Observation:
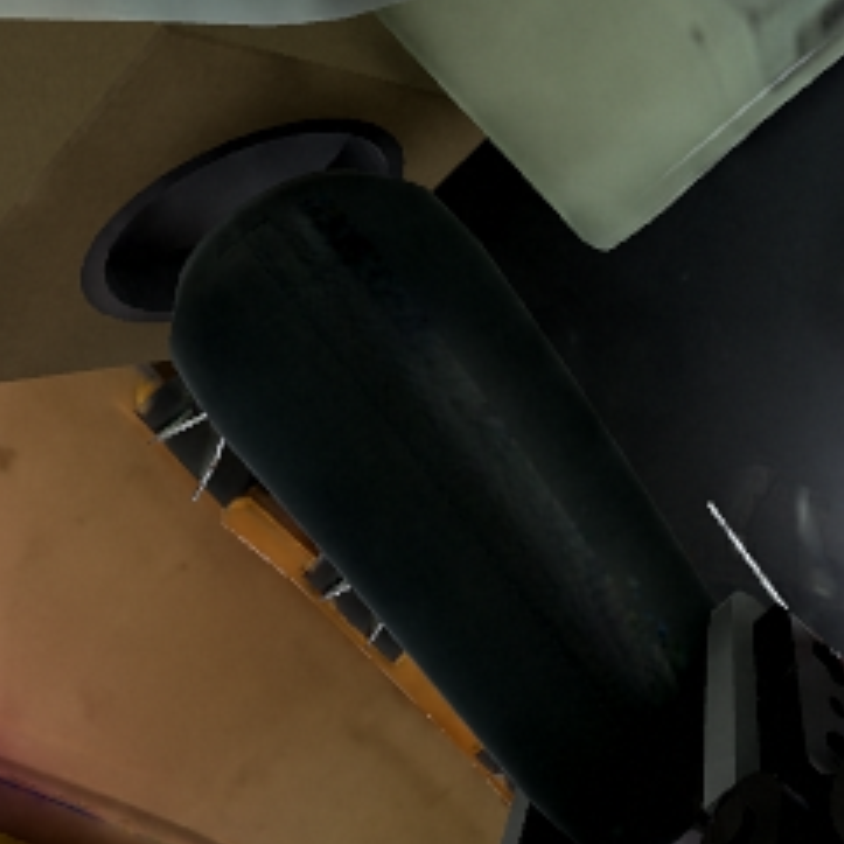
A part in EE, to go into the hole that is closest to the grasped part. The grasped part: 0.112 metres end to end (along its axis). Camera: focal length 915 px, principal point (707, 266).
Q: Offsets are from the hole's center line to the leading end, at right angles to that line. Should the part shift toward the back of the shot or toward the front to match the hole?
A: Toward the back

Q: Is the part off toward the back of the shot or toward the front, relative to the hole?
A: Toward the front

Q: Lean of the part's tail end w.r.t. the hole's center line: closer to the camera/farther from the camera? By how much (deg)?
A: Closer, 7.5 degrees

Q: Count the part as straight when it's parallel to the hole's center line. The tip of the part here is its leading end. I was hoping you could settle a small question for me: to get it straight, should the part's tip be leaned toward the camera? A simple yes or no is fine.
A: Yes

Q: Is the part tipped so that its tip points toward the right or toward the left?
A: Its tip points toward the left.

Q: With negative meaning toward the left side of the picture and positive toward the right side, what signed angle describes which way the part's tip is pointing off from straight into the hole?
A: -3.6°

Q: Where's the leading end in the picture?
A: (292, 251)

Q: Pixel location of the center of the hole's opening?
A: (258, 226)

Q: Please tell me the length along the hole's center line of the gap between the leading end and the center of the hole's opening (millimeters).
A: 11 mm

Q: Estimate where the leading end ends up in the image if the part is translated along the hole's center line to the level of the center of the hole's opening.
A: (261, 201)
